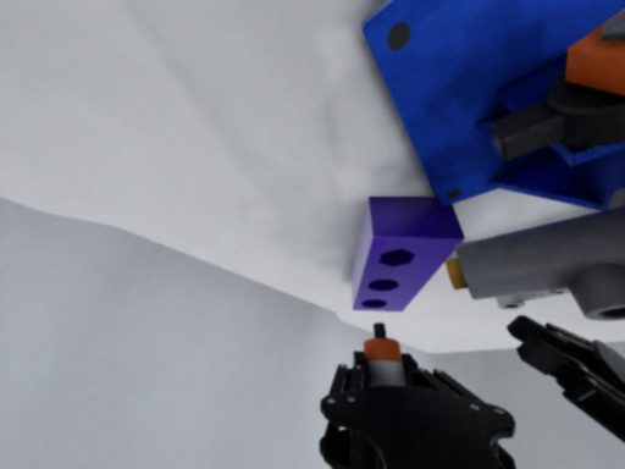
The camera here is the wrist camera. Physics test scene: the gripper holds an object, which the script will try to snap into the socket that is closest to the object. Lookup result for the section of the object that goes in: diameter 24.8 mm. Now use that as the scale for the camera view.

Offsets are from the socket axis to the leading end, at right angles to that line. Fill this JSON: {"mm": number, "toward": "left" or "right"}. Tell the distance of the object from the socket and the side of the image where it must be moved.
{"mm": 6.9, "toward": "right"}

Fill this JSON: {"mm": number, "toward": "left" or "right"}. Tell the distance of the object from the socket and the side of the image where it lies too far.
{"mm": 6.9, "toward": "left"}

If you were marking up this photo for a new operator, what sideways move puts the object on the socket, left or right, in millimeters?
Right, 6.9 mm
